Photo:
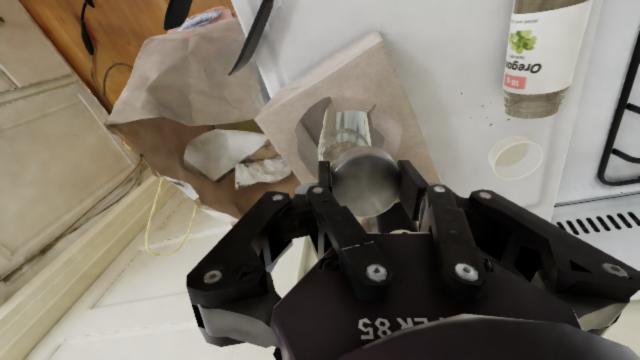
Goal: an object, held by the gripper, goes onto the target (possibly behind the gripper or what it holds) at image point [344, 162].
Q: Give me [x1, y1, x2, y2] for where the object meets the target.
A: [300, 80, 460, 240]
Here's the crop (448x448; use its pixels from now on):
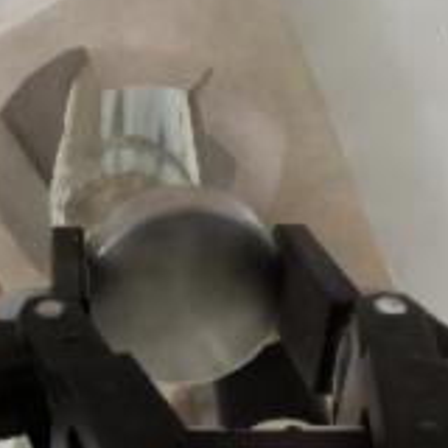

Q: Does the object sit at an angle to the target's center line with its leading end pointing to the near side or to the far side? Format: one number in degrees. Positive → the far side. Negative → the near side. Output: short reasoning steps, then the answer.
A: Leading end at [175, 275]
10 mm back along its center line: [182, 295]
If it were straight, that would be at [177, 301]
The difference has a component of 5.2 px to the near side
At about 3.69 px/mm, that's 5.2 / 3.69 = 1.4 mm
Its rear end leans asin(1.4 / 10) = 8° that way, so its leading end points to the far side
So: +8

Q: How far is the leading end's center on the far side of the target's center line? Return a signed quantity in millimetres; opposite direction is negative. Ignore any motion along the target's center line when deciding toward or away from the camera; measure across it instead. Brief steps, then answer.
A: Leading end at [175, 275], target at [123, 229]
Gap along the axis ≈ 30.5 mm
Pushed straight on, it lands at [170, 210]
Its miss has a component of 17.8 px to the near side
Scale that way ≈ 3.25 px/mm
Offset = 17.8 / 3.25 = 5.5 mm
So: -5.5

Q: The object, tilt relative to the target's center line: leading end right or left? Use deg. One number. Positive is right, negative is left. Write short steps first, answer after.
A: Leading end at [175, 275]
10 mm back along its center line: [182, 295]
If it were straight, that would be at [177, 301]
The difference has a component of 5.4 px right
At about 4.63 px/mm, that's 5.4 / 4.63 = 1.2 mm
Its rear end leans asin(1.2 / 10) = 7° that way, so its leading end points left
So: -7
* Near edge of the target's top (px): [120, 164]
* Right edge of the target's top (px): [197, 227]
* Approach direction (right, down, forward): [0.09, -0.57, 0.82]
